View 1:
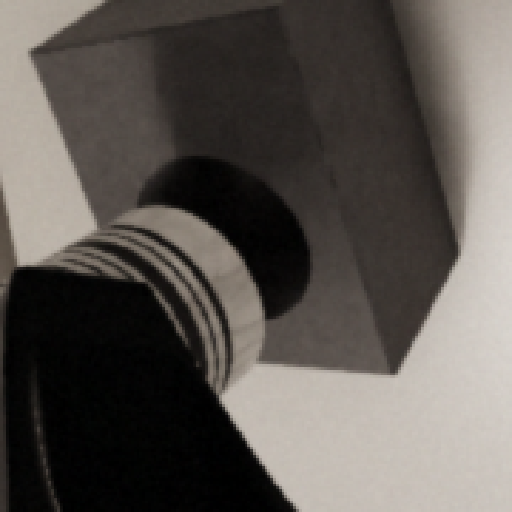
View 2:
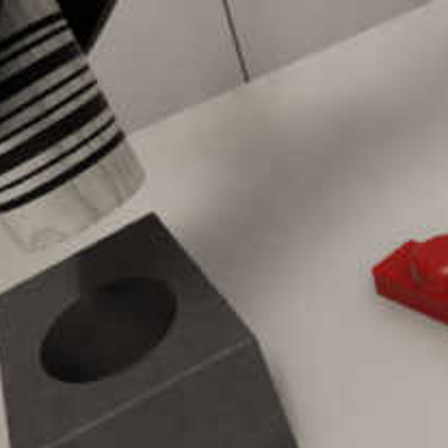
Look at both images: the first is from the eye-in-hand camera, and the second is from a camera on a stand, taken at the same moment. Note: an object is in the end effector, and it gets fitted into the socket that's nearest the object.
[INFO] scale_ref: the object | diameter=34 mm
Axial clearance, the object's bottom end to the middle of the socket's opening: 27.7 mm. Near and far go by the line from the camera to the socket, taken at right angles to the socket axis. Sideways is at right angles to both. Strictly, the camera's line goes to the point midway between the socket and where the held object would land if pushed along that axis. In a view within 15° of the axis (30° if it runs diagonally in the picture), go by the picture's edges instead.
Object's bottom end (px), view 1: (177, 297)
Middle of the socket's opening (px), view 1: (219, 241)
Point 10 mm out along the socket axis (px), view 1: (196, 268)
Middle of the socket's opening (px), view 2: (106, 326)
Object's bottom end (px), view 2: (81, 211)
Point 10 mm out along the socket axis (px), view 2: (89, 296)
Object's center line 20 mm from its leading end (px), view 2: (34, 131)
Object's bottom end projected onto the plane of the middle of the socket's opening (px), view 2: (129, 300)
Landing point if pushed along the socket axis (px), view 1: (246, 217)

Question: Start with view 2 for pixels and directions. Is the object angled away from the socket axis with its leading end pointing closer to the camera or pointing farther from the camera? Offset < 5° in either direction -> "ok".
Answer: Closer

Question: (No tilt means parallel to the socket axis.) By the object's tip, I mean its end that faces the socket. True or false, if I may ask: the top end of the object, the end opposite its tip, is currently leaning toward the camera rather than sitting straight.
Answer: False

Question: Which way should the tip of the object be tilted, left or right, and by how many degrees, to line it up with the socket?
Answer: Left, 2 degrees

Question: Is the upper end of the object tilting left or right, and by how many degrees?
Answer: Left, 2 degrees

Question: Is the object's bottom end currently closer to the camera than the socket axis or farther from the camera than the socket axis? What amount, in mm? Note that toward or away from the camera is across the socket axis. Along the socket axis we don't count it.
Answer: 5 mm farther

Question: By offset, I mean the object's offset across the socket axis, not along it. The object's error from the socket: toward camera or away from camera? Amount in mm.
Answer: Away from camera, 5 mm.
